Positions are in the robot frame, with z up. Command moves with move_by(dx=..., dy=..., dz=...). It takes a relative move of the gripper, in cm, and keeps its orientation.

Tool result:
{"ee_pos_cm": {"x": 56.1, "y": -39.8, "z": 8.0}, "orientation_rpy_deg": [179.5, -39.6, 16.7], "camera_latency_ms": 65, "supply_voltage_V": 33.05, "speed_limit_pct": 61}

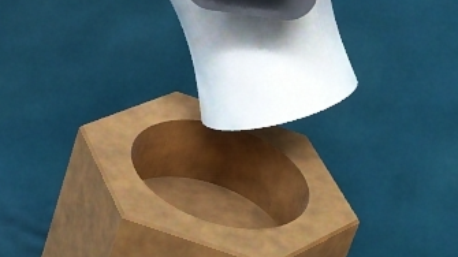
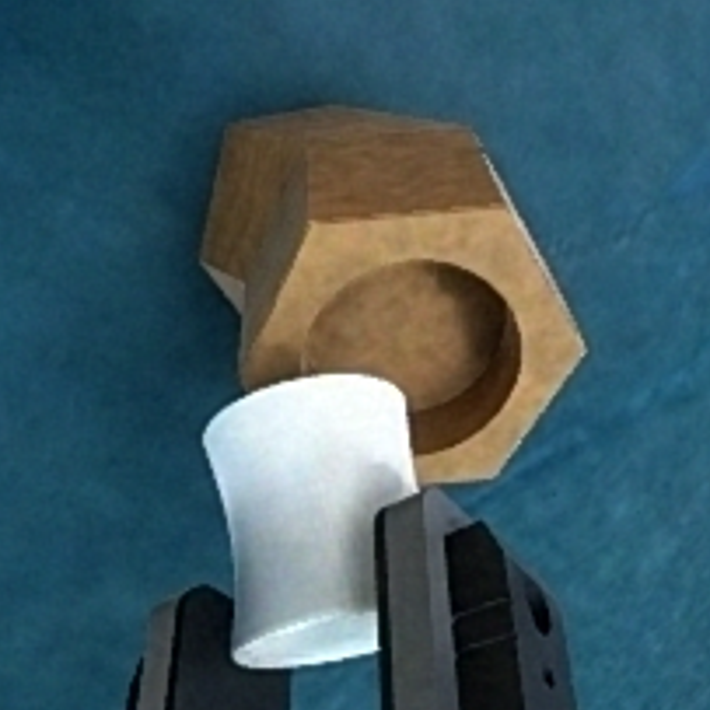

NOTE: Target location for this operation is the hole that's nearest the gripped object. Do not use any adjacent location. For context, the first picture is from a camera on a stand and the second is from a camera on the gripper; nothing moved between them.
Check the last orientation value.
[179.5, -39.6, 16.7]

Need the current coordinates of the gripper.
{"x": 56.1, "y": -39.8, "z": 8.0}
